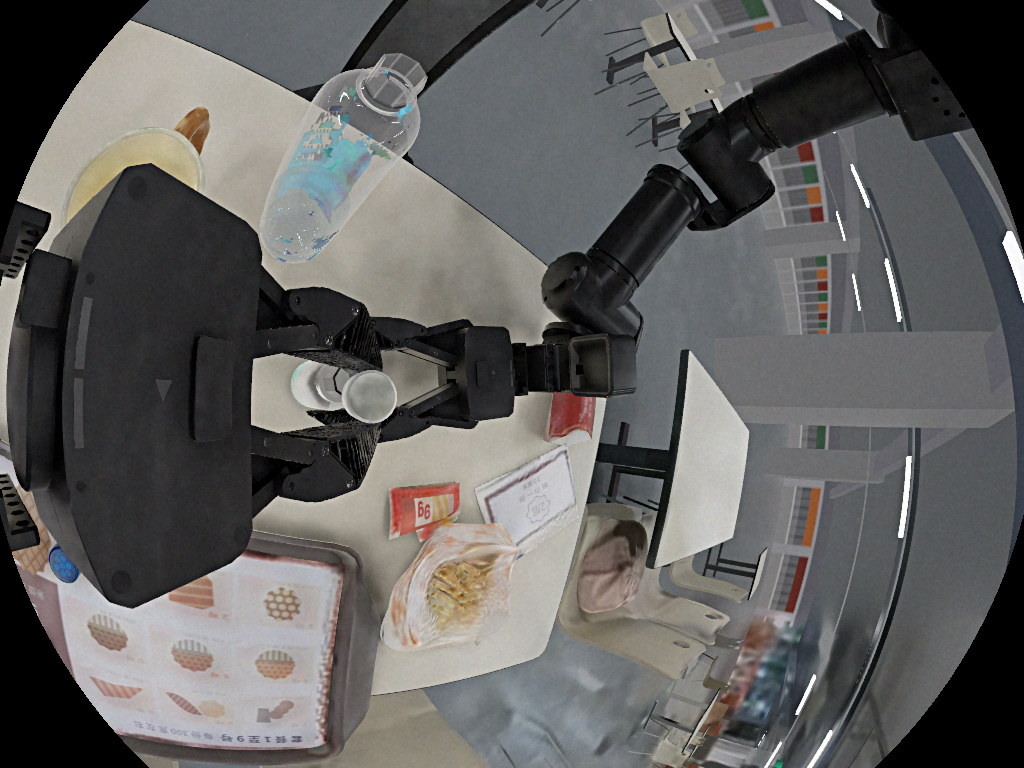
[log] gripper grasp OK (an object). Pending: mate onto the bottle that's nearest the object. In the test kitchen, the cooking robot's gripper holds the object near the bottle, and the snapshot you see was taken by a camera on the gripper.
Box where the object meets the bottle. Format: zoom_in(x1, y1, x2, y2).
zoom_in(320, 350, 430, 460)
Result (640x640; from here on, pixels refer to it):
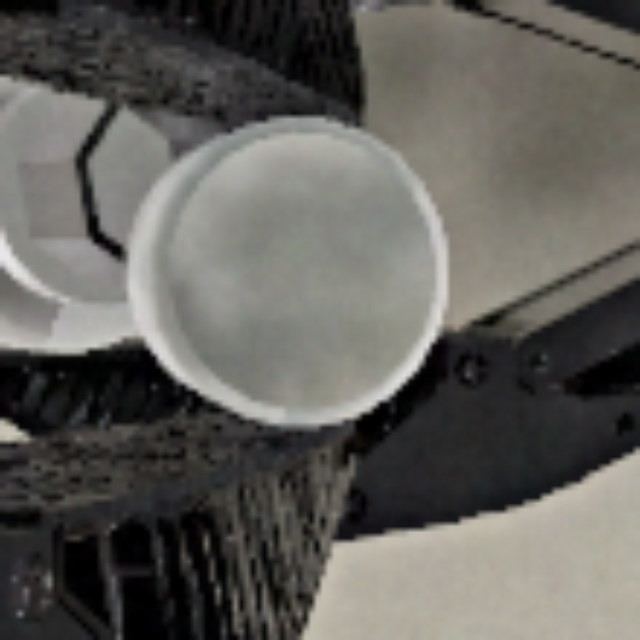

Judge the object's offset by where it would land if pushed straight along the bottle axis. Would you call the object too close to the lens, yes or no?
No

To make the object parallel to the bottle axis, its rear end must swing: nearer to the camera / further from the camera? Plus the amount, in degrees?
Further, 13°

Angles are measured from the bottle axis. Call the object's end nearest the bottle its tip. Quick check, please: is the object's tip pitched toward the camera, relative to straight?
No

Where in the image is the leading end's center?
[259, 270]

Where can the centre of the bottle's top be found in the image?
[171, 179]

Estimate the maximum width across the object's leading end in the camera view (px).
276 px

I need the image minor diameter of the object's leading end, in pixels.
264 px

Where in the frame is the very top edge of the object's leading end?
[255, 131]

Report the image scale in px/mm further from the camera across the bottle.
8.9

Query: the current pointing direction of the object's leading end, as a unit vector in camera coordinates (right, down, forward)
[-0.53, 0.03, 0.85]

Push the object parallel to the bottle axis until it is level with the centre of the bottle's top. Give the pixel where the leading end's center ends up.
[209, 268]
